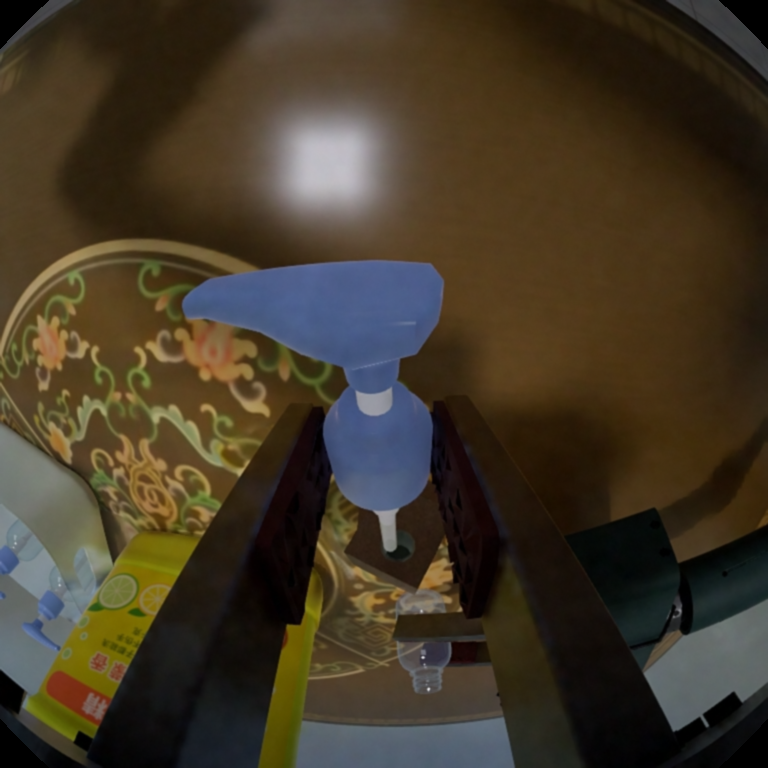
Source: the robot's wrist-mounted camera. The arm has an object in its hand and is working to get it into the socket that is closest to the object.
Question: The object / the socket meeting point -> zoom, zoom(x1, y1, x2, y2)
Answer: zoom(340, 490, 440, 590)
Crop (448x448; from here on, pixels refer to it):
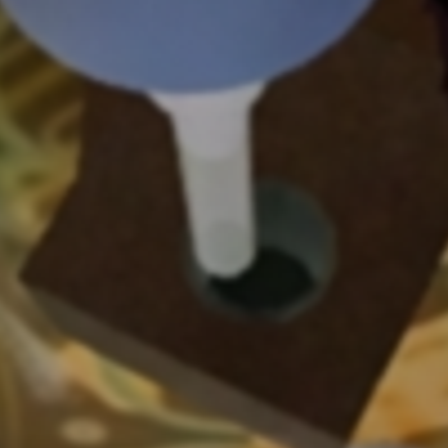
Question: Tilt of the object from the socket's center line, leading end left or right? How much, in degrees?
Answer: 0.1° right
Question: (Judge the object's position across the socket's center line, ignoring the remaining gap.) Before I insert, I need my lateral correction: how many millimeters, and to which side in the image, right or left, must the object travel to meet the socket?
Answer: 3 mm, right
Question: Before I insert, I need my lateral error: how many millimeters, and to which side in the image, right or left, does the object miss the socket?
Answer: 3 mm, left
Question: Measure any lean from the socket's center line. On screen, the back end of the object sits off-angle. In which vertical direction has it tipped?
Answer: Up
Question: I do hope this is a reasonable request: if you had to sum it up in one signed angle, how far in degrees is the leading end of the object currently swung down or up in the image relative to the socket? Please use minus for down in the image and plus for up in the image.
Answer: -4.8°
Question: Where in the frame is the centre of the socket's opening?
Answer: (259, 249)
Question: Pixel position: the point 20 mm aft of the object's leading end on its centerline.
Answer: (216, 164)
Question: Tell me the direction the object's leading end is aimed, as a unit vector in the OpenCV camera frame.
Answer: [0.05, 0.68, 0.73]
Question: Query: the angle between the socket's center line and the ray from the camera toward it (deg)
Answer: 12.1
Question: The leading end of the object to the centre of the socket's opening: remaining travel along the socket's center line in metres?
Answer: Can't tell exactly when looking along the axis: roughly 0.000 to 0.006 m. A side view would settle it.
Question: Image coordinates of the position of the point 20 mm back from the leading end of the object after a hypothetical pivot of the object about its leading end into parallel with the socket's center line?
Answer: (216, 187)
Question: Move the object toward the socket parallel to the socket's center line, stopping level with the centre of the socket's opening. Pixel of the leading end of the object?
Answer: (225, 250)
